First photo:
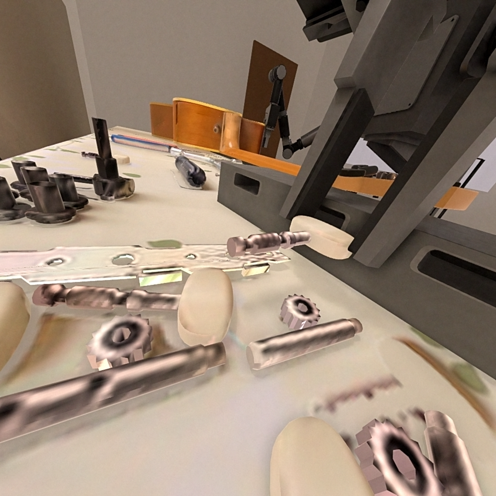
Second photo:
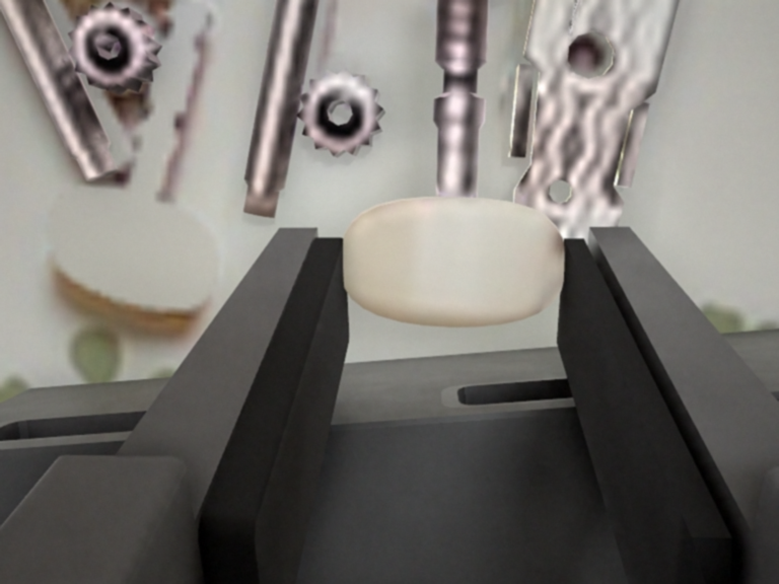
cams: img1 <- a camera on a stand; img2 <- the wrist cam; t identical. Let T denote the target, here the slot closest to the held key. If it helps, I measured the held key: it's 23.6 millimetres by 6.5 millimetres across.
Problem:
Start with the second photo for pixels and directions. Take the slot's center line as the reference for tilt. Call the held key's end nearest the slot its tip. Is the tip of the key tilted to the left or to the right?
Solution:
The tip is tilted to the left.
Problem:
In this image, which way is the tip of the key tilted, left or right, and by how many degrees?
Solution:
Left, 6.2 degrees
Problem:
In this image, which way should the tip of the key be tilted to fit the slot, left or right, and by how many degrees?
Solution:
Right, 6.2 degrees
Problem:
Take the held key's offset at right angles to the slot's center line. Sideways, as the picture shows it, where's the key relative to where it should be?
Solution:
Too far left
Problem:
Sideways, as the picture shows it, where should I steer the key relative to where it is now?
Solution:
Further right
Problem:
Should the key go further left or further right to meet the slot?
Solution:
right
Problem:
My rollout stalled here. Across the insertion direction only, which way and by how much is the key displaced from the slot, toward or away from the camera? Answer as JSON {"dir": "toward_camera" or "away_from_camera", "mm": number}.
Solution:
{"dir": "away_from_camera", "mm": 1.6}
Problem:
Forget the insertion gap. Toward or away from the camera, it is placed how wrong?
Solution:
Too far away from the camera
